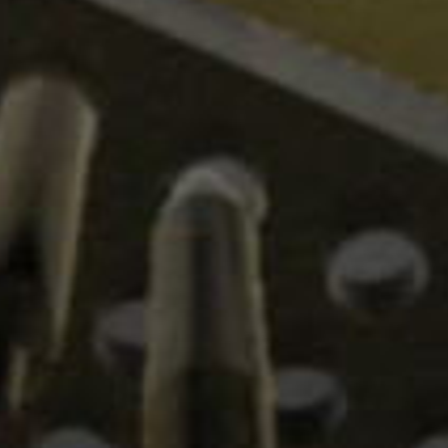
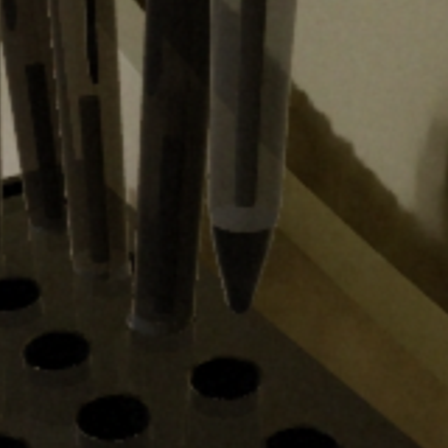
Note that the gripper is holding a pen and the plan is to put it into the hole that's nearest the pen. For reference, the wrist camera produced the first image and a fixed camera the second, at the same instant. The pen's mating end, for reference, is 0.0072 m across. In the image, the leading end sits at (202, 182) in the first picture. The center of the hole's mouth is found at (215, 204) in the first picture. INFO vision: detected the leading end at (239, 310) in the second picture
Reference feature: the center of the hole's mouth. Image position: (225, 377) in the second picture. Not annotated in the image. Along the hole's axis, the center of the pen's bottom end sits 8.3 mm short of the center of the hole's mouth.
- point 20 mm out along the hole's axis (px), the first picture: (221, 279)
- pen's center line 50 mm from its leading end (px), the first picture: (208, 392)
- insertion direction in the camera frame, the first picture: [0.06, -0.50, 0.86]
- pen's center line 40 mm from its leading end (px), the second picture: (252, 31)
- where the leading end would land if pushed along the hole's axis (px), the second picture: (237, 355)
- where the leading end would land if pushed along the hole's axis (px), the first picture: (200, 154)

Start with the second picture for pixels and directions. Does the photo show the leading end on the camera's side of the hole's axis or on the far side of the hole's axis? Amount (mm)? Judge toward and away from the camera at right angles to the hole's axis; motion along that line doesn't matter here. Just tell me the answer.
far side, 6.0 mm

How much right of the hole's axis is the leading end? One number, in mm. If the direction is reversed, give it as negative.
1.7

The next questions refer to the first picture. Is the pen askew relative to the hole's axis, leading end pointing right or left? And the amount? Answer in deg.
right, 1°

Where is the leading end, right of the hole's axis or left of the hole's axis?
left

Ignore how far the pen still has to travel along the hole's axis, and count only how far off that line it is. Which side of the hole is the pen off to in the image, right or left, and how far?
Left, 1.2 mm
